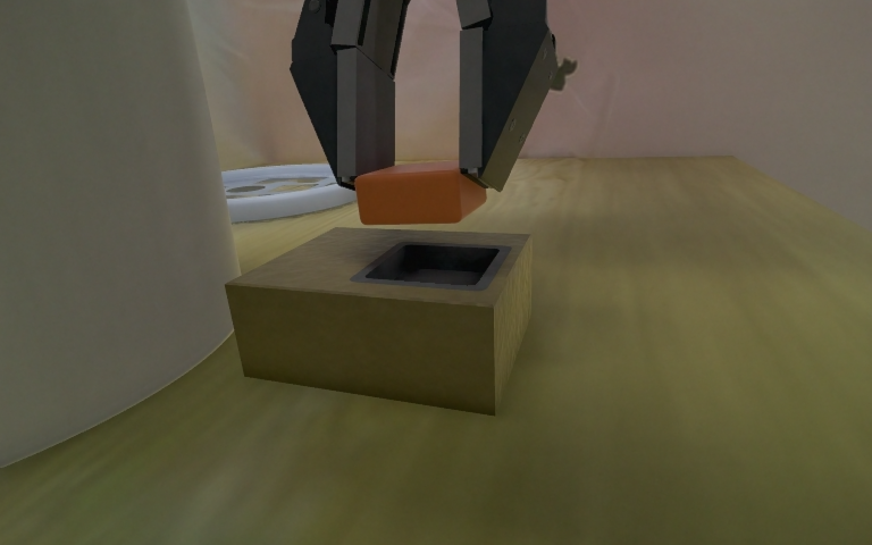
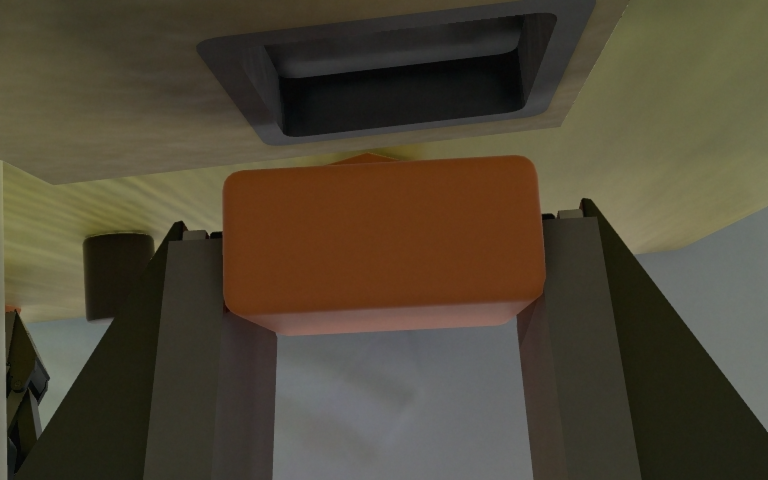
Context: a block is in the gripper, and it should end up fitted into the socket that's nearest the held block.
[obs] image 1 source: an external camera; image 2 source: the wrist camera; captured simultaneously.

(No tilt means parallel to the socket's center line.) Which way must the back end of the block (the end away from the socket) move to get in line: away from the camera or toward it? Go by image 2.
Away from the camera

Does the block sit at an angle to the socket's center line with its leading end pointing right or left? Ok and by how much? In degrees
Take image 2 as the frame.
right, 3.2 deg

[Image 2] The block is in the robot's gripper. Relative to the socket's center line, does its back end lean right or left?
left

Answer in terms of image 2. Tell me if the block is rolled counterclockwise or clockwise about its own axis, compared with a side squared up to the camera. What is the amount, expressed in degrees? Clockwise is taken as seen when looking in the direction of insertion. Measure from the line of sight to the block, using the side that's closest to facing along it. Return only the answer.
counterclockwise, 1.6 deg

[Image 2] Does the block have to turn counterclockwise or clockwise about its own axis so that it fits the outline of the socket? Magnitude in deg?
counterclockwise, 0.9 deg

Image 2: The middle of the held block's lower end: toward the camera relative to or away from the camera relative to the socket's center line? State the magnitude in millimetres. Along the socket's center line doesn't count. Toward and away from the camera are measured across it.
toward, 3.7 mm

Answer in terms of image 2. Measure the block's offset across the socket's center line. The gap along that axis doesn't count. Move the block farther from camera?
Yes

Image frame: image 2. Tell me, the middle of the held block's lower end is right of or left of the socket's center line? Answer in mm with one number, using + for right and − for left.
-3.4
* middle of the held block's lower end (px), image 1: x=427, y=214
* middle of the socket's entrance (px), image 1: x=436, y=262
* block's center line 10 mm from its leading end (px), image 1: x=423, y=181
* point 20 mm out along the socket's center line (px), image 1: x=432, y=198
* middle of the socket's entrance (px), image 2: x=400, y=85
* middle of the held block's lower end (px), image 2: x=383, y=194
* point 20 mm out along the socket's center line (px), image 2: x=418, y=247
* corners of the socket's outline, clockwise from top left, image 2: x=231, y=49, x=560, y=9, x=523, y=111, x=286, y=138
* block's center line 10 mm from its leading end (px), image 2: x=387, y=281
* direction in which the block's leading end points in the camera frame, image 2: [-0.05, -0.98, 0.18]
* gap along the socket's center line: 14.0 mm
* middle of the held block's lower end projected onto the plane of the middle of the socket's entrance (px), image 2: x=371, y=77
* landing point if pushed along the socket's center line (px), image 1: x=429, y=258
